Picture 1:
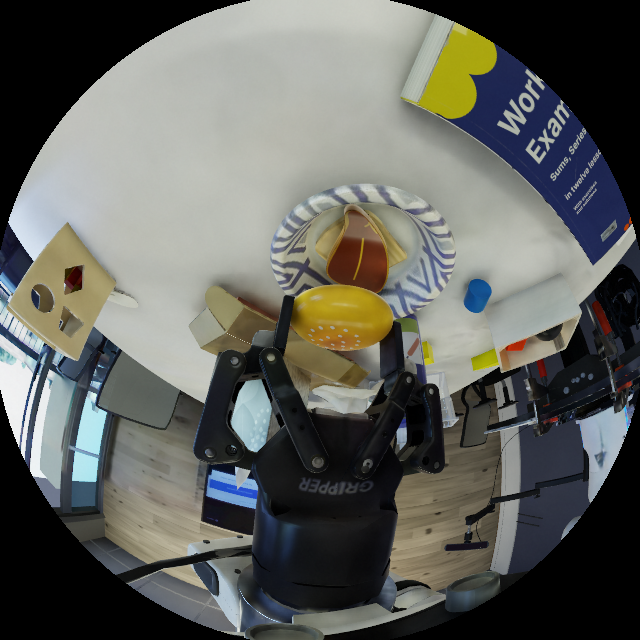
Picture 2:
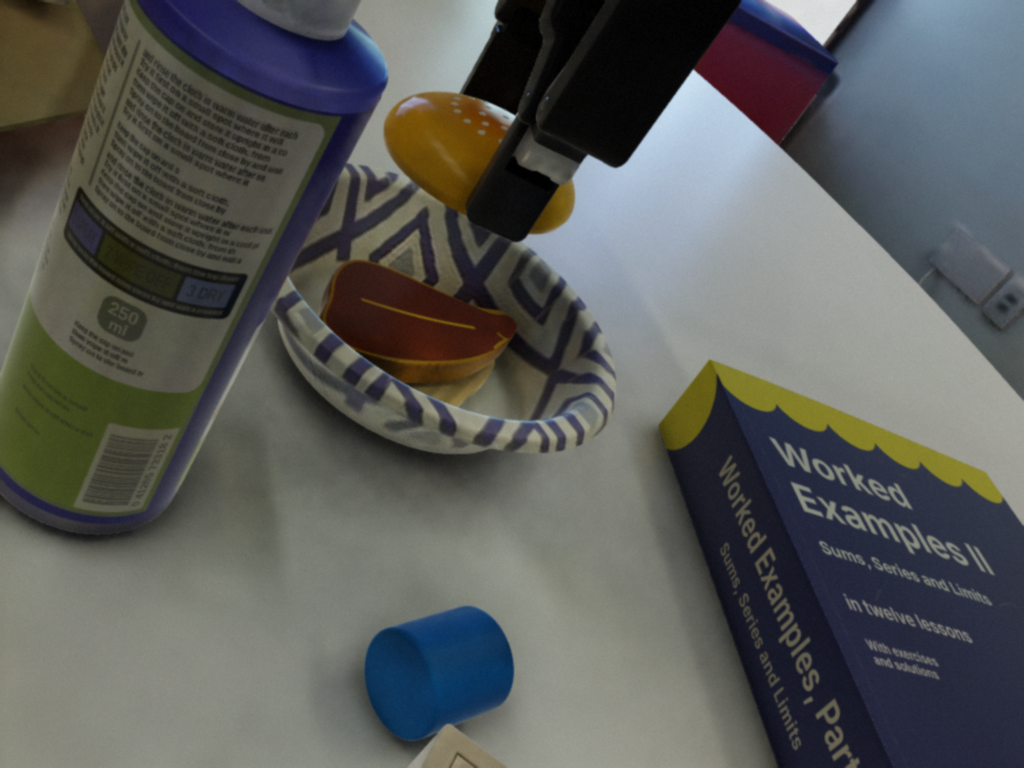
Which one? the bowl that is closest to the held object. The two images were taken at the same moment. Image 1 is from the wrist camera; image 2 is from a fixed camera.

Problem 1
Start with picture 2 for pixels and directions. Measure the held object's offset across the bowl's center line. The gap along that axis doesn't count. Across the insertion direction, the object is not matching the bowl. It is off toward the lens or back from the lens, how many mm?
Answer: Back from the lens, 13 mm.
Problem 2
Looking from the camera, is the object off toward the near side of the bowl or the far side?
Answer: Far side
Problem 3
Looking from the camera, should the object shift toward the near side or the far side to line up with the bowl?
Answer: Near side
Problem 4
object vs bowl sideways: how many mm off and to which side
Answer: 11 mm, left
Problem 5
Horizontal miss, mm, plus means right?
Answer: -11 mm
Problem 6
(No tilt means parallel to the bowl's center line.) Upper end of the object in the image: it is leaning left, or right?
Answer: left
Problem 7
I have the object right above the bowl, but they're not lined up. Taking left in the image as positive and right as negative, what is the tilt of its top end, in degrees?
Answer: 4°
